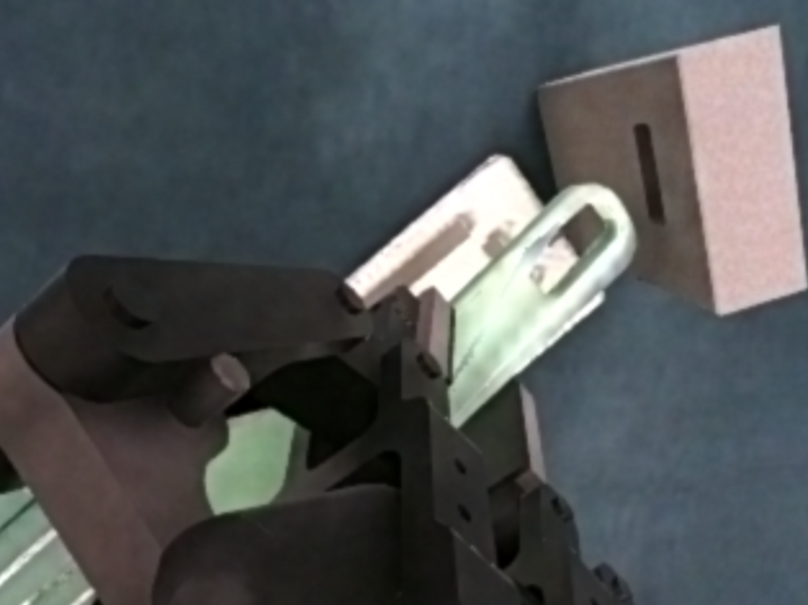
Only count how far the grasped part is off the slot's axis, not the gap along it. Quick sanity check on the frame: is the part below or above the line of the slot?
Below

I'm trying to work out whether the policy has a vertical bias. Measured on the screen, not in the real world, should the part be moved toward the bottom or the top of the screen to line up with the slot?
Top

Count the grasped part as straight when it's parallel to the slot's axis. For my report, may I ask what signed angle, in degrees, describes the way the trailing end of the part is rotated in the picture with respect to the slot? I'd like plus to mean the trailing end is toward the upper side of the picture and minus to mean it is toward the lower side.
-26°

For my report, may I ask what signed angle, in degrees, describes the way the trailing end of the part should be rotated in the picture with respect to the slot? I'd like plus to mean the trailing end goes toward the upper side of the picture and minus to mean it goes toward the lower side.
+26°
